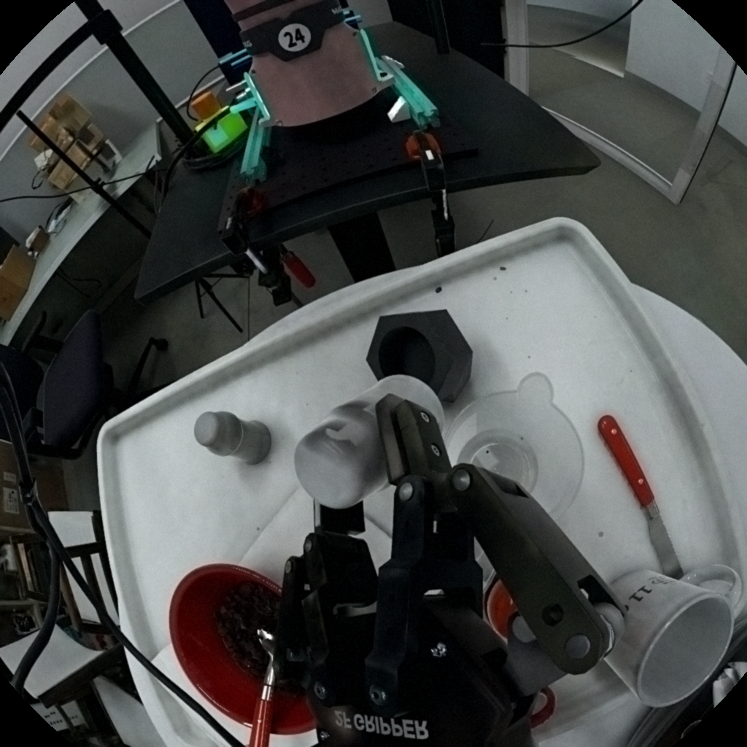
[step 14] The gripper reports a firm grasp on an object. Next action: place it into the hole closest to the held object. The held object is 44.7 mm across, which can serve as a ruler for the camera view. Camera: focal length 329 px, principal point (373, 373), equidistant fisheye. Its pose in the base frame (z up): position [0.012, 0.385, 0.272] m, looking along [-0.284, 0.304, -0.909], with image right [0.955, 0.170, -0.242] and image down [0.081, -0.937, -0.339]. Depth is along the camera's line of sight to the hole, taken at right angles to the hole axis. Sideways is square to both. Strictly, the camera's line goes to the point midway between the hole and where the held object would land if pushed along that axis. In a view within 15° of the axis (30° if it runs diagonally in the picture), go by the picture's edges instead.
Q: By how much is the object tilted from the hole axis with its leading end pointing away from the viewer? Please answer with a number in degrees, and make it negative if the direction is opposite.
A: 10
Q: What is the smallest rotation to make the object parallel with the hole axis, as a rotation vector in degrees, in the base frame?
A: [3, -9, -5]
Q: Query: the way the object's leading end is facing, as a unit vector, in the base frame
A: [0.20, 0.52, -0.83]
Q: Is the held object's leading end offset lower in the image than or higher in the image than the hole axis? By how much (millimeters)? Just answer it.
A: 29.6 mm lower
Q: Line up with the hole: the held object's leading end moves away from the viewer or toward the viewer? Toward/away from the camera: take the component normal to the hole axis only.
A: Away
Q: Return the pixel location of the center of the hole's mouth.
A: (405, 360)
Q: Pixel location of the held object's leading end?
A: (403, 416)
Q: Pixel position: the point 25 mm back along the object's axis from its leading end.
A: (381, 432)
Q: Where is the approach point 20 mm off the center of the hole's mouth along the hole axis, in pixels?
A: (387, 366)
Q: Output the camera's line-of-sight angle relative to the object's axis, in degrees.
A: 30
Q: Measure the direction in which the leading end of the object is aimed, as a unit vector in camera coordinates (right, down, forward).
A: [0.48, -0.19, 0.86]
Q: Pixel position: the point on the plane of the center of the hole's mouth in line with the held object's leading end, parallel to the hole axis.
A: (445, 391)
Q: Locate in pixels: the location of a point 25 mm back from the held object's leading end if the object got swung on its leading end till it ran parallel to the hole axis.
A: (373, 433)
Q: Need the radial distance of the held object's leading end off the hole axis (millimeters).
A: 34.9
